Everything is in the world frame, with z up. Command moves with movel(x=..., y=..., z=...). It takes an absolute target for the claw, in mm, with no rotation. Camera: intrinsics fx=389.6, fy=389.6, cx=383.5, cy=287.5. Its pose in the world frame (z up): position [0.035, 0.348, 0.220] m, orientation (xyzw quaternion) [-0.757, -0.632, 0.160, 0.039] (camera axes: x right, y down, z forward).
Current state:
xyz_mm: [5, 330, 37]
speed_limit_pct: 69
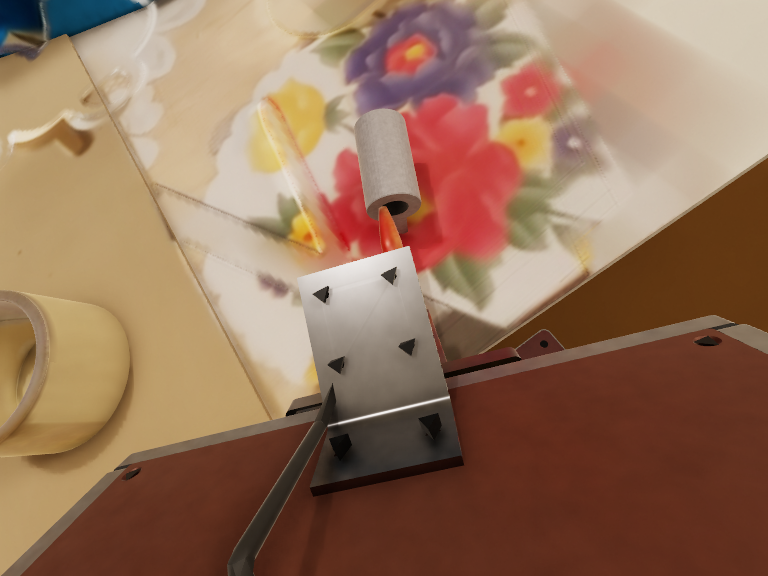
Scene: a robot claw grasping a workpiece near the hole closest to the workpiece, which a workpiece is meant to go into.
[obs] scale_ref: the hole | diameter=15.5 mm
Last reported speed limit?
69%
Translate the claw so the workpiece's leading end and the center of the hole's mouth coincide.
movel(x=4, y=335, z=32)
